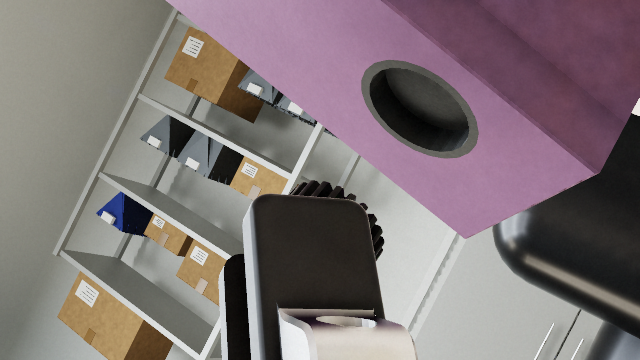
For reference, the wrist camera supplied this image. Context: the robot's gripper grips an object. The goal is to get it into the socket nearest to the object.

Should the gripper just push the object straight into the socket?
No. Swing the object's rear end 13° to the far side, pivoting on its leading end. Then push it straight in.
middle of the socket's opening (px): [417, 111]
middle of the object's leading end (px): [336, 222]
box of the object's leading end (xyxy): [290, 178, 385, 262]
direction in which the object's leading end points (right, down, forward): [0.50, -0.61, 0.62]
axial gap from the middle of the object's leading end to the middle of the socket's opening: 32.6 mm
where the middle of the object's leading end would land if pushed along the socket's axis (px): [416, 111]
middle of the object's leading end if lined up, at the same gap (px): [337, 222]
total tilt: 13°
